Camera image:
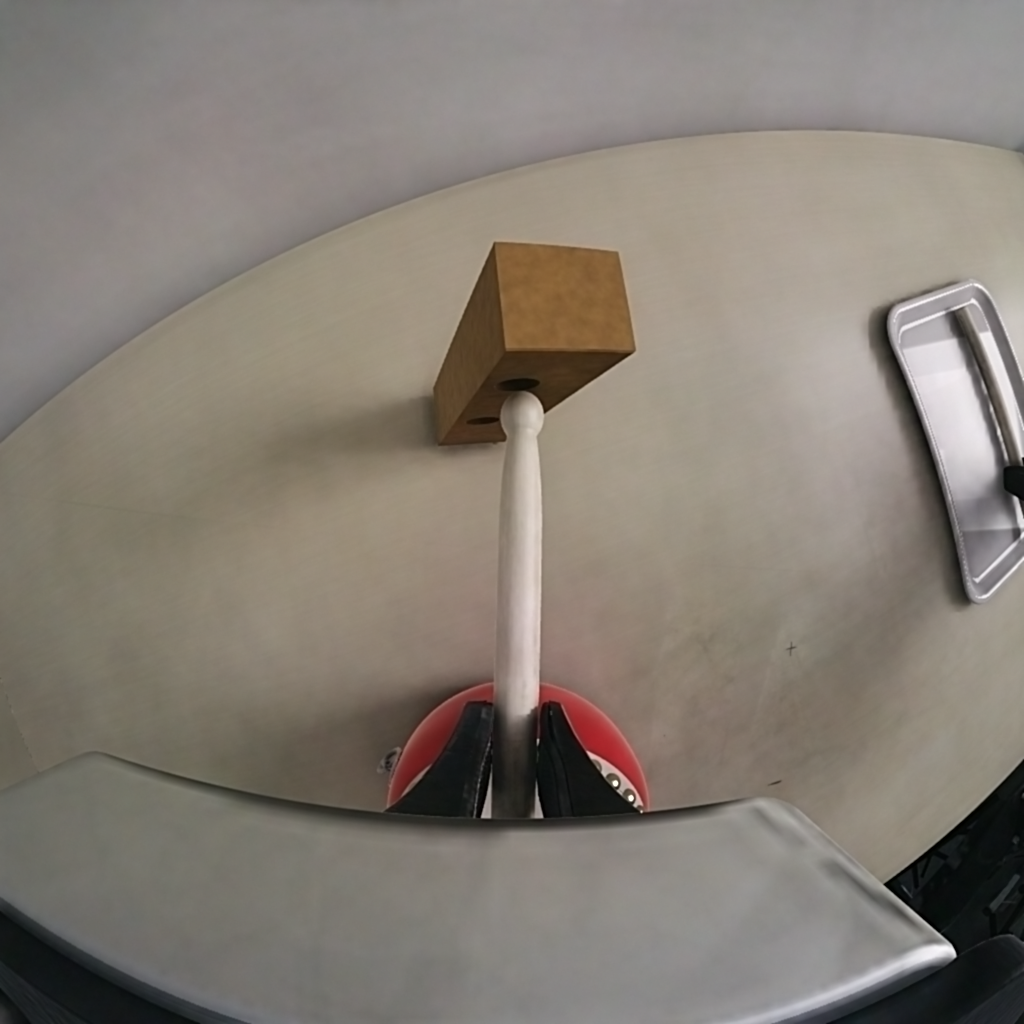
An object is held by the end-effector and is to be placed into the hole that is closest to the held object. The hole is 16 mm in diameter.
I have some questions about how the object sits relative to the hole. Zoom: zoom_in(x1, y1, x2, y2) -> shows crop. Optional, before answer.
zoom_in(440, 300, 650, 510)
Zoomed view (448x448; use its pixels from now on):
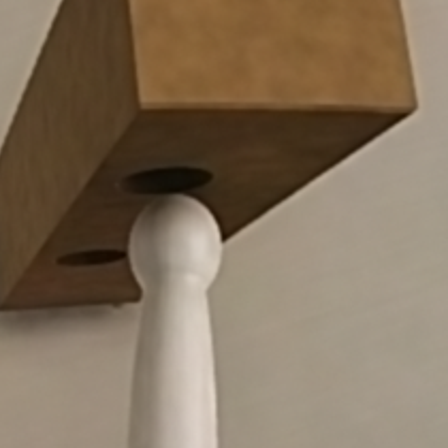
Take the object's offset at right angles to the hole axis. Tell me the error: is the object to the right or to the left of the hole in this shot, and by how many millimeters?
To the right, 2 millimeters
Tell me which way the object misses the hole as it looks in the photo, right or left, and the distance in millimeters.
Right, 2 millimeters
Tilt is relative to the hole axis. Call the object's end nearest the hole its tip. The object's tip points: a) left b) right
b
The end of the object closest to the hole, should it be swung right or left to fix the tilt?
It should be swung left.
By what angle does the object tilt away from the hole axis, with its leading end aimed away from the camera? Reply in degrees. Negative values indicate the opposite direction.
13.7
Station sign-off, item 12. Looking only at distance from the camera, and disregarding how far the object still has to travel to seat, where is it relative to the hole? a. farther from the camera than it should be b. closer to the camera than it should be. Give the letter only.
a
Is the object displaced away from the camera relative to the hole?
Yes
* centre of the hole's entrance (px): (164, 181)
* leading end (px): (176, 198)
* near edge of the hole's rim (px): (163, 168)
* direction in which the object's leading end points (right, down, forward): [0.03, -0.97, 0.24]
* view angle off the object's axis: 62.4 degrees
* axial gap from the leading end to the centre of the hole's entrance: 2 mm
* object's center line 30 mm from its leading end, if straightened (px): (194, 374)
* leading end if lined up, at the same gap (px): (165, 191)
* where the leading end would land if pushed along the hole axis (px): (174, 188)
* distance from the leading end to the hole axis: 5 mm
